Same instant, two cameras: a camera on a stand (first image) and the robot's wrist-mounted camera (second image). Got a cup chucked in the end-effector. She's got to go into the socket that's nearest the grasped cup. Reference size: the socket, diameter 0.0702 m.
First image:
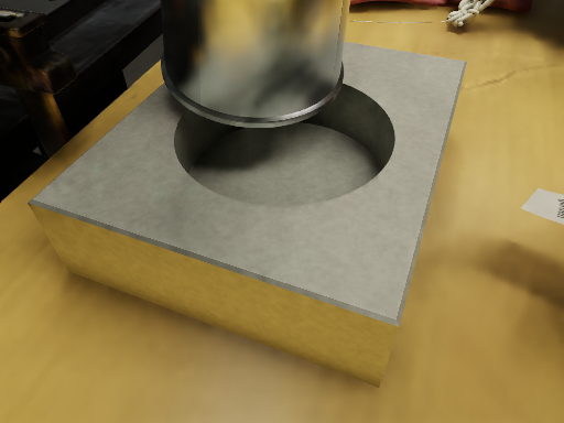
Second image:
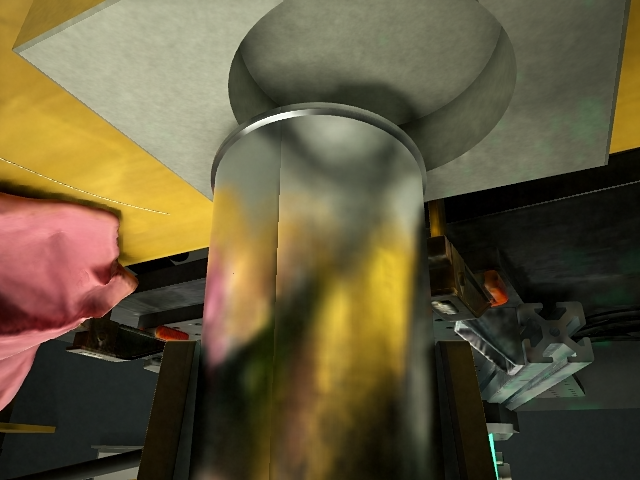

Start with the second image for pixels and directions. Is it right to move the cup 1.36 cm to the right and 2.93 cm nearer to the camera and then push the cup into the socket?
Not yet. Swing the cup's tail end 9° further from the camera, pivoting on its leading end. Then make that move, and guide it straight in.
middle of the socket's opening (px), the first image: (284, 128)
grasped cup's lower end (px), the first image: (253, 65)
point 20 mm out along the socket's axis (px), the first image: (283, 71)
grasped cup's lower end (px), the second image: (318, 188)
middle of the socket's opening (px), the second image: (368, 106)
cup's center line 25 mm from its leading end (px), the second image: (317, 257)
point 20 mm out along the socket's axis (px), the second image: (369, 172)
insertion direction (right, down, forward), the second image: [0.03, -0.90, 0.44]
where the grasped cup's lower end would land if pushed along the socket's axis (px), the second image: (319, 172)
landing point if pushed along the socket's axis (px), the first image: (254, 80)
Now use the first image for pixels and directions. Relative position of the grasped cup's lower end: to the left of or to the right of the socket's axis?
left
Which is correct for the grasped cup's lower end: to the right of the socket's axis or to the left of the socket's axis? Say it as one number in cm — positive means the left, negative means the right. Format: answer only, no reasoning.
0.93
